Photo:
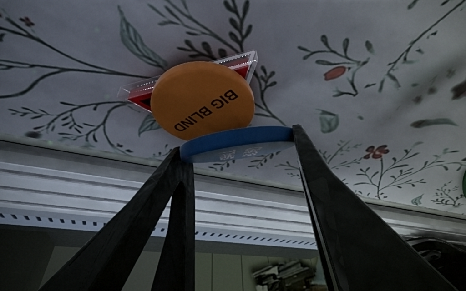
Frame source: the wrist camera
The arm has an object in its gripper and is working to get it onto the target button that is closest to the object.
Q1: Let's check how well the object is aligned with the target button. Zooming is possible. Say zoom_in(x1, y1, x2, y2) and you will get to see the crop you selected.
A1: zoom_in(120, 0, 390, 270)
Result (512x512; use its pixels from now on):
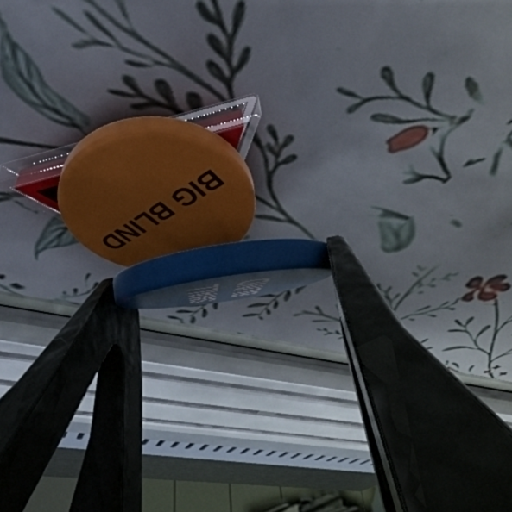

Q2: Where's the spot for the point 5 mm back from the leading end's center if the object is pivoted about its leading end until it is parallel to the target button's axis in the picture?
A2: (223, 284)

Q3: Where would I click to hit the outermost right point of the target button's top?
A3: (256, 213)

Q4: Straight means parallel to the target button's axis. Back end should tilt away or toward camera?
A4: toward

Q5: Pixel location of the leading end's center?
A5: (222, 266)

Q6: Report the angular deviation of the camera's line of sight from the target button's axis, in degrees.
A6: 45.4

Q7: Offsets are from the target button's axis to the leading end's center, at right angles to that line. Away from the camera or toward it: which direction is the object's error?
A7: Toward the camera.

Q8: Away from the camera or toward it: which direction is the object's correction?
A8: Away from the camera.

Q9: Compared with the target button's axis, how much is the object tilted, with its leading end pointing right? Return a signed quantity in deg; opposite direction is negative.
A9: -7.3

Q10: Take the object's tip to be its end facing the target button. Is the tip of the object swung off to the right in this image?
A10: No.

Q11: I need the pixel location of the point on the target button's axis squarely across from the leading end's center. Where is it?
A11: (155, 271)

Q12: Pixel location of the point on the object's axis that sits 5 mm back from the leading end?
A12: (225, 288)

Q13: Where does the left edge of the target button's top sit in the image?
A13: (58, 213)

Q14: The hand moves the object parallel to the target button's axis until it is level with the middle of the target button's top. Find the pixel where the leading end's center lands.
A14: (218, 209)

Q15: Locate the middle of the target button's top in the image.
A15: (158, 213)
